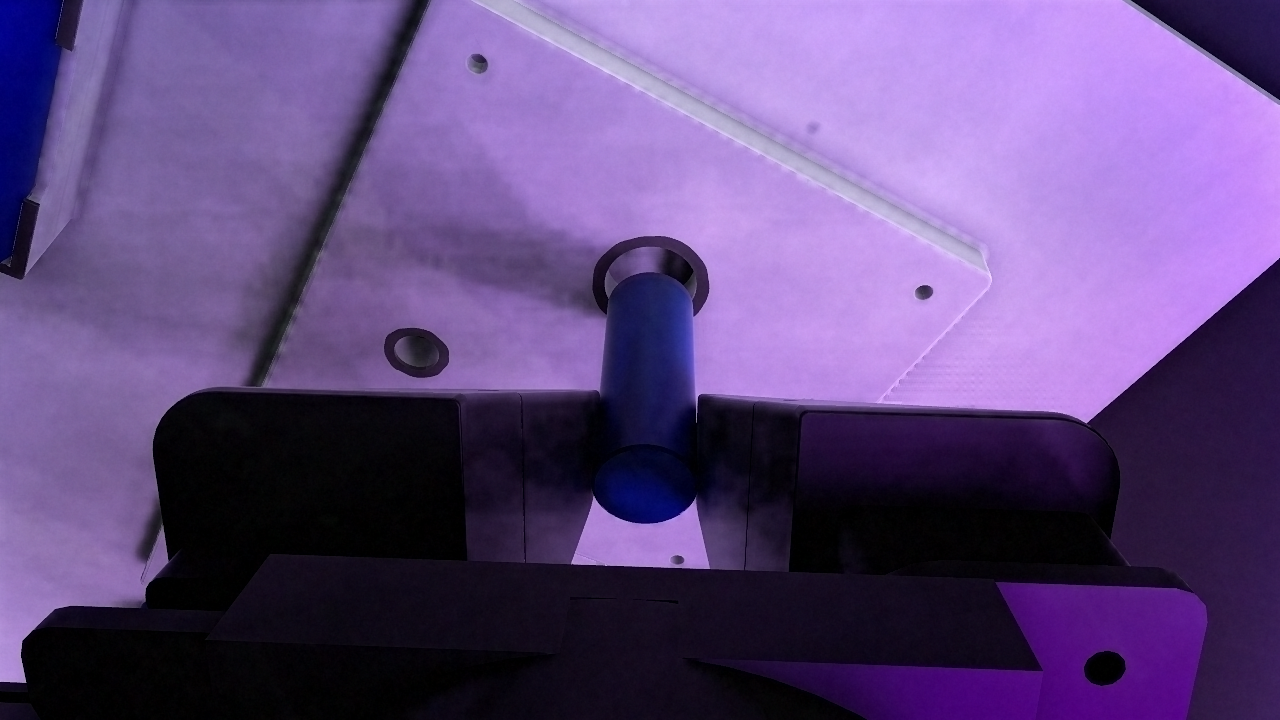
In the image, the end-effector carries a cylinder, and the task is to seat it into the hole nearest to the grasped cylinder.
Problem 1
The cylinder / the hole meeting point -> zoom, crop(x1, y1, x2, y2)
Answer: crop(430, 160, 810, 540)
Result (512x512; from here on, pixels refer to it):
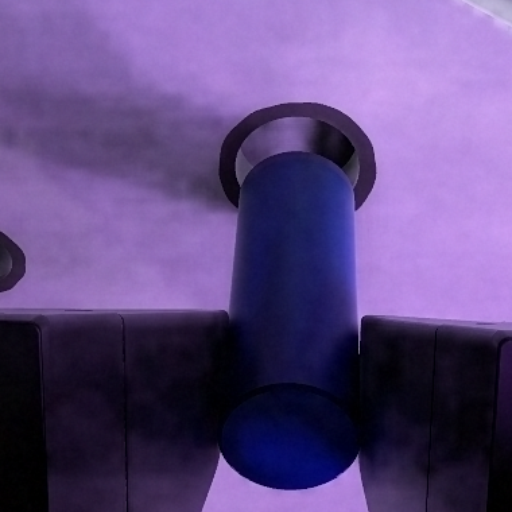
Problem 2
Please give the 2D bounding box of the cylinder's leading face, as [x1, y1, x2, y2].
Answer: [239, 149, 354, 245]
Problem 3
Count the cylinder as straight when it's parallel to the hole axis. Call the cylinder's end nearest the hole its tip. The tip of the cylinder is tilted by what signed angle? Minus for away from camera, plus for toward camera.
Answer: -4.5°
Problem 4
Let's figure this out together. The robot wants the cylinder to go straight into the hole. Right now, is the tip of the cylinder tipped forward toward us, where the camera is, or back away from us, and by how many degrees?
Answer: Back away from us, 4.5 degrees.
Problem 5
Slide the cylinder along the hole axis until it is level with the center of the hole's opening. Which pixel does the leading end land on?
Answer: [297, 184]
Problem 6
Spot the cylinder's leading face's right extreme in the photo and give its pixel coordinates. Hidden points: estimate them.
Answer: [354, 199]
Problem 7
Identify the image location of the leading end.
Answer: [296, 198]
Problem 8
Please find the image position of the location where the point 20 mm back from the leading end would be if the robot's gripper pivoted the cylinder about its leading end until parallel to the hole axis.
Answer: [295, 294]
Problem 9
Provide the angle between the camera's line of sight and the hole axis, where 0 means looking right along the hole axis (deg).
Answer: 36.0
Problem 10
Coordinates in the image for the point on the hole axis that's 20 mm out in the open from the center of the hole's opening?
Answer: [295, 261]
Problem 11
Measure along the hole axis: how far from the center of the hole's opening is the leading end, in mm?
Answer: 3.2 mm
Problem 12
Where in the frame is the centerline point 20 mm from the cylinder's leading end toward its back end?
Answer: [294, 284]
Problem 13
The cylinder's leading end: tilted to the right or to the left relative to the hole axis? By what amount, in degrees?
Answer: 0.2° right
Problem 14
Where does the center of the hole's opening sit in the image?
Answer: [297, 168]
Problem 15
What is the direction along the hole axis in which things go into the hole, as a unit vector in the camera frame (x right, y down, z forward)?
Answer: [0.02, -0.64, 0.76]
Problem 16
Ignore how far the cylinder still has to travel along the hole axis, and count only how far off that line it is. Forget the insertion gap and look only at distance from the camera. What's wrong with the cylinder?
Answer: Too far from the camera.
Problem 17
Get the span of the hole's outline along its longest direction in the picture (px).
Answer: 124
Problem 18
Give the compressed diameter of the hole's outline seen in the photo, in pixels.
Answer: 100
